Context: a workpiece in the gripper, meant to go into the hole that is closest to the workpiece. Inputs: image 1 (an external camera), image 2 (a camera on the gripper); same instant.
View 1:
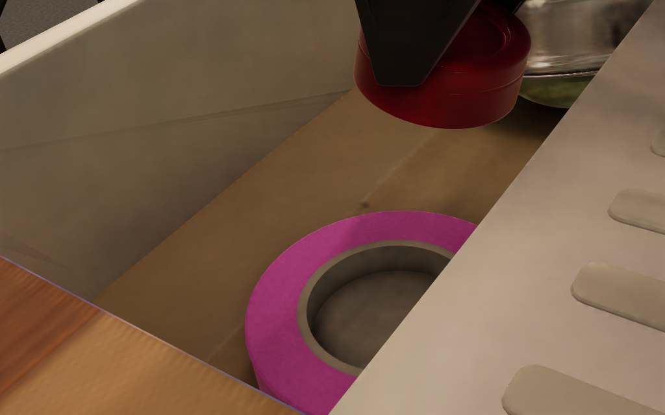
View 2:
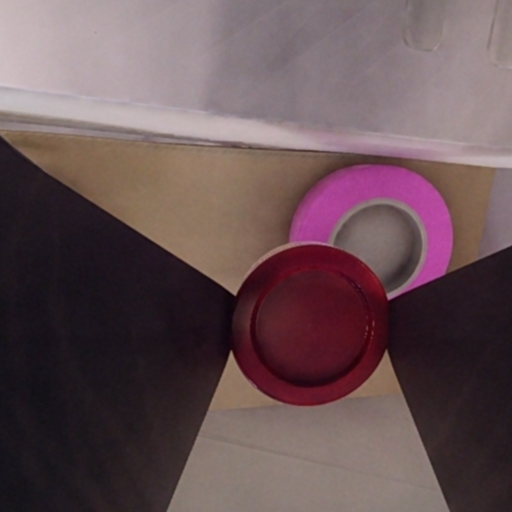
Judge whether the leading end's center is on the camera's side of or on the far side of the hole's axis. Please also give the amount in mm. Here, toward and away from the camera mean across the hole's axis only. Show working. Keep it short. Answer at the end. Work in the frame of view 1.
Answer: View 1: leading end at [434, 80], hole at [391, 302]
View 2: leading end at [306, 311], hole at [378, 251]
Let g be the gap along the axis, d the offset away from view 1's camera, and s the offset to the right in view 1
s ≈ 15.9 mm
In view 1 it looks 58.2 mm out along the axis: 0.7 g + 0.72 d - 0.04 s = 58.2
In view 2 it looks 28.5 mm across the axis (down is positive): 0.9 d - 0.44 s = 28.5
Solving: g = 43.5 mm, d = 39.4 mm
Answer: far side, 39.4 mm
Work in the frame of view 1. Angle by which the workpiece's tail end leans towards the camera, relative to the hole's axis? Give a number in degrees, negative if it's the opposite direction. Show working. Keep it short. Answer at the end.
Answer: Leading end at [434, 80]
10 mm back along its center line: [441, 48]
If it were straight, that would be at [433, 47]
The difference has a component of 1.1 px towards the camera
At about 1.73 px/mm, that's 1.1 / 1.73 = 0.6 mm
Its tail end leans asin(0.6 / 10) = 3° that way, so its leading end points away from the camera
Answer: 3
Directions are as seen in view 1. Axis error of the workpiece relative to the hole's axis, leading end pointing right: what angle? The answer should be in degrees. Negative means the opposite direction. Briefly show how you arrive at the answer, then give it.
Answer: Leading end at [434, 80]
10 mm back along its center line: [441, 48]
If it were straight, that would be at [433, 47]
The difference has a component of 8.4 px right
At about 3.86 px/mm, that's 8.4 / 3.86 = 2.2 mm
Its tail end leans asin(2.2 / 10) = 13° that way, so its leading end points left
Answer: -13
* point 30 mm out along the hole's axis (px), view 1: [381, 216]
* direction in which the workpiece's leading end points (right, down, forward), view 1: [-0.09, 0.73, 0.67]
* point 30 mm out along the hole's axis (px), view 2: [408, 273]
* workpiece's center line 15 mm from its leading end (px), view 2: [312, 324]
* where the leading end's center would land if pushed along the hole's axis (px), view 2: [290, 266]
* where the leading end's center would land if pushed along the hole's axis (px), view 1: [440, 207]
